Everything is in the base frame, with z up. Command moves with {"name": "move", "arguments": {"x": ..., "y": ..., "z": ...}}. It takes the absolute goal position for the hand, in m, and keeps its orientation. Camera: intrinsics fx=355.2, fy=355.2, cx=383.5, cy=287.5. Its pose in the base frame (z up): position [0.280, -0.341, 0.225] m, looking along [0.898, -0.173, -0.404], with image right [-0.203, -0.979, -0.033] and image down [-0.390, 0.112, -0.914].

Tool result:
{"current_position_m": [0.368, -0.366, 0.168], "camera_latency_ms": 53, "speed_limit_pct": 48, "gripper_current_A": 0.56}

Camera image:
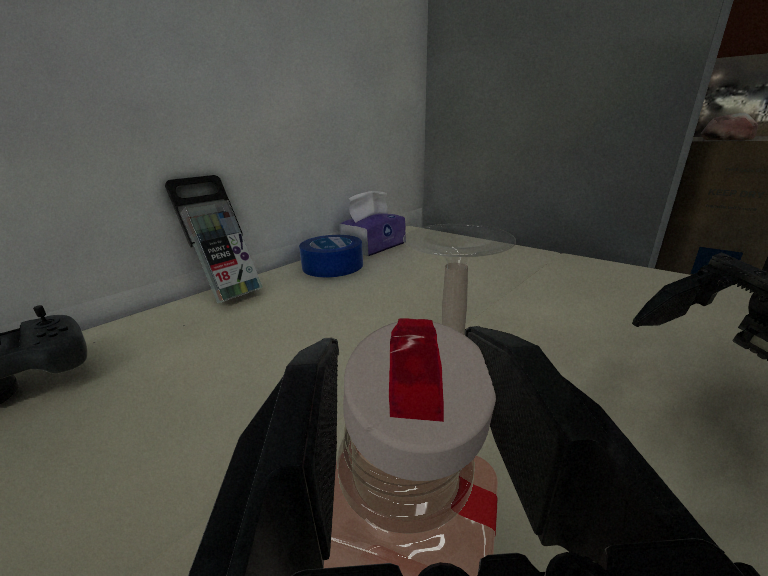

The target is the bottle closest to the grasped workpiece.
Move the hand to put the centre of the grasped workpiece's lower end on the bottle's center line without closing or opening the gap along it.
{"name": "move", "arguments": {"x": 0.369, "y": -0.363, "z": 0.168}}

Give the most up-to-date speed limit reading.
48%
